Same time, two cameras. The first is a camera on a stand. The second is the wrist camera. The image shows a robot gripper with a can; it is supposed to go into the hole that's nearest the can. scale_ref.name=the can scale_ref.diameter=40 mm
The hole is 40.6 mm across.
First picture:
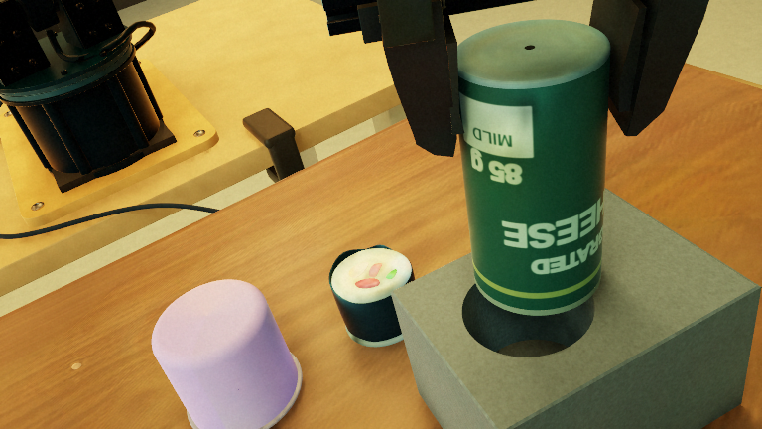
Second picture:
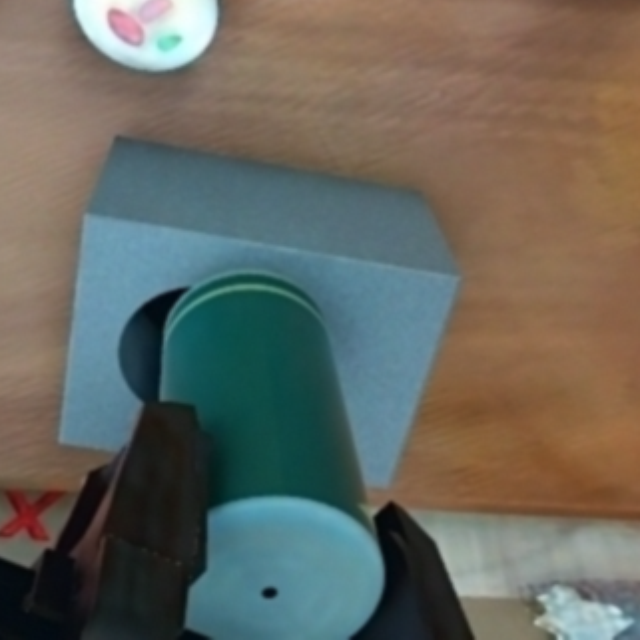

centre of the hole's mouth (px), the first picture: (526, 306)
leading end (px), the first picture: (536, 272)
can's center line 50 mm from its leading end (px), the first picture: (531, 139)
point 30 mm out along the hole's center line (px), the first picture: (518, 232)
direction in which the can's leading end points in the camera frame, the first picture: [0.16, 0.80, 0.58]
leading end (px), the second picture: (246, 339)
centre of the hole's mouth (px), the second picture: (199, 357)
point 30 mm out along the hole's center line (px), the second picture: (194, 432)
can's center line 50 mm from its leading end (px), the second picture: (258, 480)
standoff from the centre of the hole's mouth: 2.2 mm
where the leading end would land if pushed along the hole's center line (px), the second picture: (246, 334)
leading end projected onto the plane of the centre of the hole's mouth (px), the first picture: (536, 277)
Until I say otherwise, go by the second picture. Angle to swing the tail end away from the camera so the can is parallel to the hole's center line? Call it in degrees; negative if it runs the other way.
-1
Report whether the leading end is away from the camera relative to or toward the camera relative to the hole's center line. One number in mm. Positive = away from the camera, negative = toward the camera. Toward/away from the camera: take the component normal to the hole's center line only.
-7.2
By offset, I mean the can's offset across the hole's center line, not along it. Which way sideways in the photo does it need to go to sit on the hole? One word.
left
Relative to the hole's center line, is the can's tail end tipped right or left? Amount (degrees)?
right, 2°
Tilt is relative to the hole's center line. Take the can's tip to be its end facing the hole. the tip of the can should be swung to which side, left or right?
right
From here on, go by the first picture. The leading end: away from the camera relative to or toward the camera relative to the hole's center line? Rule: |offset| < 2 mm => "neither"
away
